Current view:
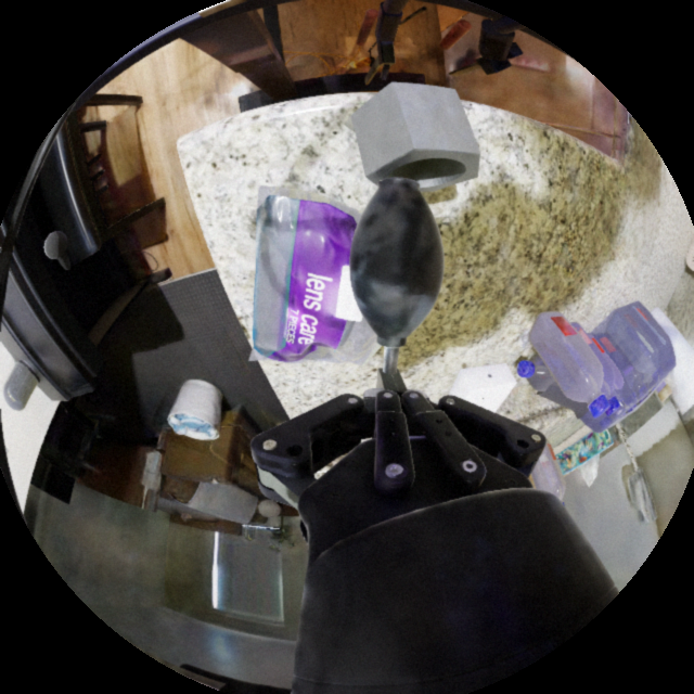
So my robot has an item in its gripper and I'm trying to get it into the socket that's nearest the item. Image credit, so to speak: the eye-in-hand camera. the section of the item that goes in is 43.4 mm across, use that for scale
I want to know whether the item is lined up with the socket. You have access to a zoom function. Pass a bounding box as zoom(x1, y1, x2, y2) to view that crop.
zoom(200, 110, 570, 480)
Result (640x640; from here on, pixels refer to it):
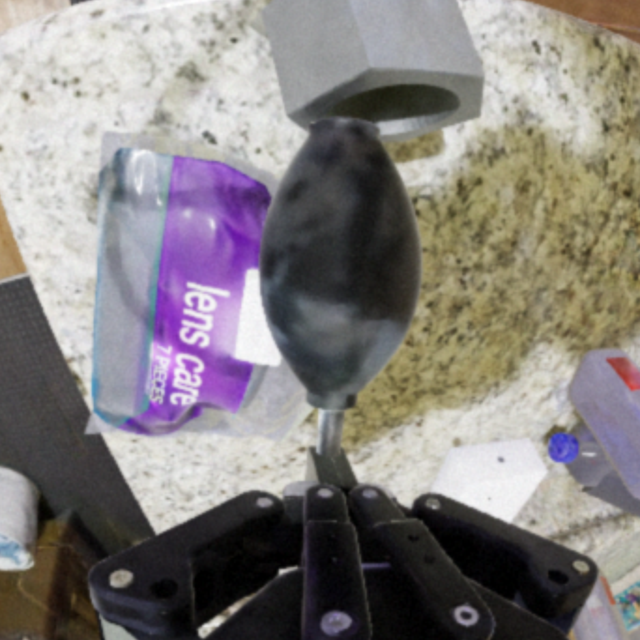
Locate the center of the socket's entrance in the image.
[392, 112]
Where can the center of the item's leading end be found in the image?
[343, 127]
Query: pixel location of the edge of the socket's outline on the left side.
[324, 124]
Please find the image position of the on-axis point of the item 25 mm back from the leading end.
[343, 198]
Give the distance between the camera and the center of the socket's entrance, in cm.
16.2 cm
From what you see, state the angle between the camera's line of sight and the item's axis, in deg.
73
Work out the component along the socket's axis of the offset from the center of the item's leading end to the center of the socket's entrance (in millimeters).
5.1
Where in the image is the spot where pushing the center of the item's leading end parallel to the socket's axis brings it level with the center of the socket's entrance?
[340, 113]
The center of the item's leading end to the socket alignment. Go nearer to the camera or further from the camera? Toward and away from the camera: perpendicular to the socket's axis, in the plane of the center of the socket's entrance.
further
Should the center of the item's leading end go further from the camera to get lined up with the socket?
yes
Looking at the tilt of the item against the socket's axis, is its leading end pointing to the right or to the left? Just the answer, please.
right
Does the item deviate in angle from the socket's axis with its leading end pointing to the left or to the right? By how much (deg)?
12° right
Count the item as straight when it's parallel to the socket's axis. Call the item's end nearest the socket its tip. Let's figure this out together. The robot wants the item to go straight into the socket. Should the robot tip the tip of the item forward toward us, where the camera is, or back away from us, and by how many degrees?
Back away from us, 2 degrees.
